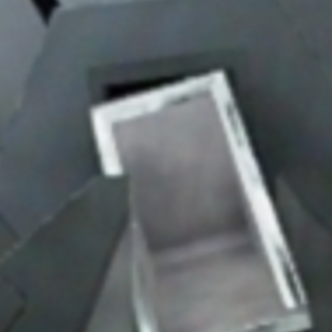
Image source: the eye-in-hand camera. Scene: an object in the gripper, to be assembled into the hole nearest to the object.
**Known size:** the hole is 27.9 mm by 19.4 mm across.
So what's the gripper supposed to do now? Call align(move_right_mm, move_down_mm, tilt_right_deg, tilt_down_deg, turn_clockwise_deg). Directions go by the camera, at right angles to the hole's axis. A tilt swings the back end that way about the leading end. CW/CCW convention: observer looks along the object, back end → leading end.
align(0.0, -0.2, 0, 0, 9)

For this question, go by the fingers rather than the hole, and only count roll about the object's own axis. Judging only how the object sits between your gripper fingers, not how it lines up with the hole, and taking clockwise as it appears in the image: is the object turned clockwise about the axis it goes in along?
No

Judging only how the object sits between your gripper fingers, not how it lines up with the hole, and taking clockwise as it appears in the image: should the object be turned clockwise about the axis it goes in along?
Yes
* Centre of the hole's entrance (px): [179, 170]
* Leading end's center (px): [181, 179]
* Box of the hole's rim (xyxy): [101, 67, 256, 269]
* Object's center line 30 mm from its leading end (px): [198, 236]
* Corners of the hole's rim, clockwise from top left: [101, 85], [235, 67], [256, 253], [126, 269]
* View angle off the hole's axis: 12°
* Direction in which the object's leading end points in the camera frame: [0.03, -0.15, 0.99]
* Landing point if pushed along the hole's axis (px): [179, 172]
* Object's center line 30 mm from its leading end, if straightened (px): [196, 238]
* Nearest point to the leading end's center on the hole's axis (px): [181, 177]
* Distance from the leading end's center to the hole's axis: 0.2 mm
